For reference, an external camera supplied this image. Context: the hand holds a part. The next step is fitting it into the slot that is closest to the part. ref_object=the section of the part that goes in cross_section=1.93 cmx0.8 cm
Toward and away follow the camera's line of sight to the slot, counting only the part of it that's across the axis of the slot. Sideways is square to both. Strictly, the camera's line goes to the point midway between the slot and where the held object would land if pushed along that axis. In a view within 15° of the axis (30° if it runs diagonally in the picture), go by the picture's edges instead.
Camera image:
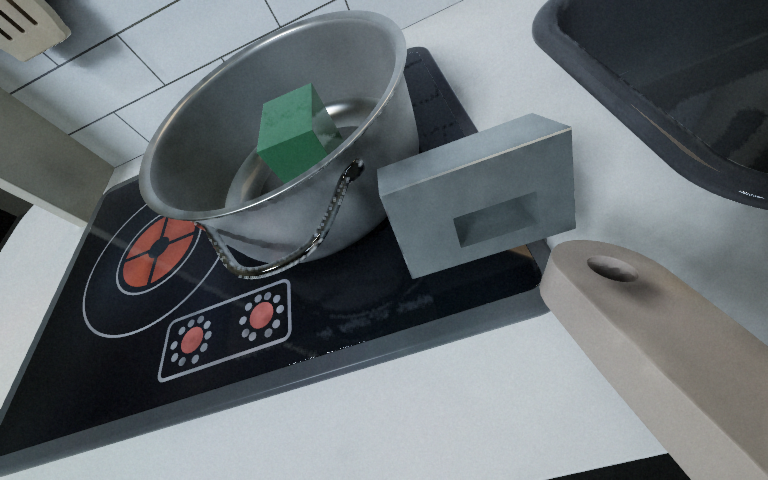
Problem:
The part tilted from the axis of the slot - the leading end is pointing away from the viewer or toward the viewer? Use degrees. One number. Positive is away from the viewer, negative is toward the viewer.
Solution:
-1
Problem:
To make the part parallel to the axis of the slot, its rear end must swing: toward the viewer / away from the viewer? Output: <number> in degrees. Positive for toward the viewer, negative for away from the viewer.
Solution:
1
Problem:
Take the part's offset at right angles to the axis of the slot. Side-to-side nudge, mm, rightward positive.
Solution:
-7.0 mm
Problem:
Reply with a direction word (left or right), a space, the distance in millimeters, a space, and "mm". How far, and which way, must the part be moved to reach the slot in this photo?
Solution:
left 7.0 mm
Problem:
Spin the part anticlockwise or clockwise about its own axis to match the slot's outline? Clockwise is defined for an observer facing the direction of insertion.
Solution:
Anticlockwise
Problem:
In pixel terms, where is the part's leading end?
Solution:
(572, 255)
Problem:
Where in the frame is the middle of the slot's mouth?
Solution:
(496, 220)
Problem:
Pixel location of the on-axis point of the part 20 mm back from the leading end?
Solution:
(649, 330)
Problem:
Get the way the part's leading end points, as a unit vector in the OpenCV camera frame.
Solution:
[-0.06, -0.51, 0.86]
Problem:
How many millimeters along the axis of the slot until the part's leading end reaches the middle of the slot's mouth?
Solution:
17.3 mm
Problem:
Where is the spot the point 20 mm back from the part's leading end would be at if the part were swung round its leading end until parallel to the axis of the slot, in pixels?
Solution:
(648, 329)
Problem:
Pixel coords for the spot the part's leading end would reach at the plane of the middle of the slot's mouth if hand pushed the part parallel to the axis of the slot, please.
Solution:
(534, 217)
